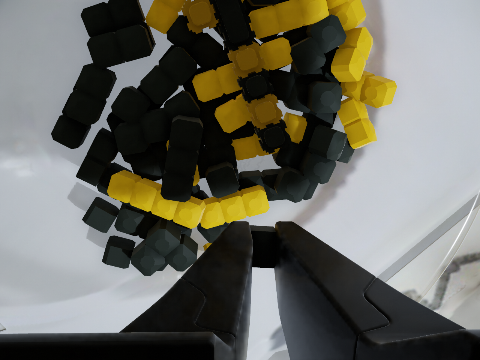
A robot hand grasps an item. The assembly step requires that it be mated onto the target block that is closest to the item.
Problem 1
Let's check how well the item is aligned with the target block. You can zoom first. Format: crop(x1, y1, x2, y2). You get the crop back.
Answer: crop(180, 130, 340, 290)
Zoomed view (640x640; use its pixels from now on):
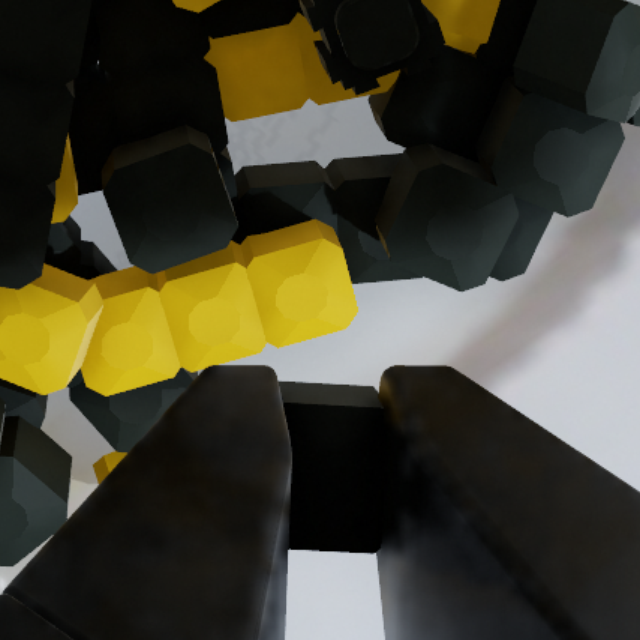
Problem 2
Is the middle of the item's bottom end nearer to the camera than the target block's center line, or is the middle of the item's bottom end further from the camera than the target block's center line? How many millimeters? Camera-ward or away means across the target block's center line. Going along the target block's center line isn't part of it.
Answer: 0.5 mm nearer
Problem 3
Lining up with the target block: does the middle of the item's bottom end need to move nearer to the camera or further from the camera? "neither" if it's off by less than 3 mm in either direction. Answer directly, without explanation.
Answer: neither
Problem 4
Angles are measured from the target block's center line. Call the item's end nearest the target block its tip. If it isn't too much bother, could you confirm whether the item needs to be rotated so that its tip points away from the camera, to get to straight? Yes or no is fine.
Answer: No
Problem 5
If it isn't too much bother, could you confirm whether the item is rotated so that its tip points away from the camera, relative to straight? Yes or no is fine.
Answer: Yes
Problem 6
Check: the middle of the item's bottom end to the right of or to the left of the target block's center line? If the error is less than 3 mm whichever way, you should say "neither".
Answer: Right
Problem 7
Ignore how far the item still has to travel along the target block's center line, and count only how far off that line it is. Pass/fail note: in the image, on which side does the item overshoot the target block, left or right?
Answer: Right
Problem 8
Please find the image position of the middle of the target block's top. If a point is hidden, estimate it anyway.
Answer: x=215, y=321
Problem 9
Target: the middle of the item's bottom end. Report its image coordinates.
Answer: x=319, y=452
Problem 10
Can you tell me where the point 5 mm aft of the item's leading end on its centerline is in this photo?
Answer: x=327, y=472
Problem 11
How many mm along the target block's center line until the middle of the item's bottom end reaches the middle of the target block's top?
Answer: 28.4 mm
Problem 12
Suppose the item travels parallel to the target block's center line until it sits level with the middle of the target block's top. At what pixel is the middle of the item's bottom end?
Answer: x=271, y=300
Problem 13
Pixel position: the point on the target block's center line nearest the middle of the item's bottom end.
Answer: x=251, y=479
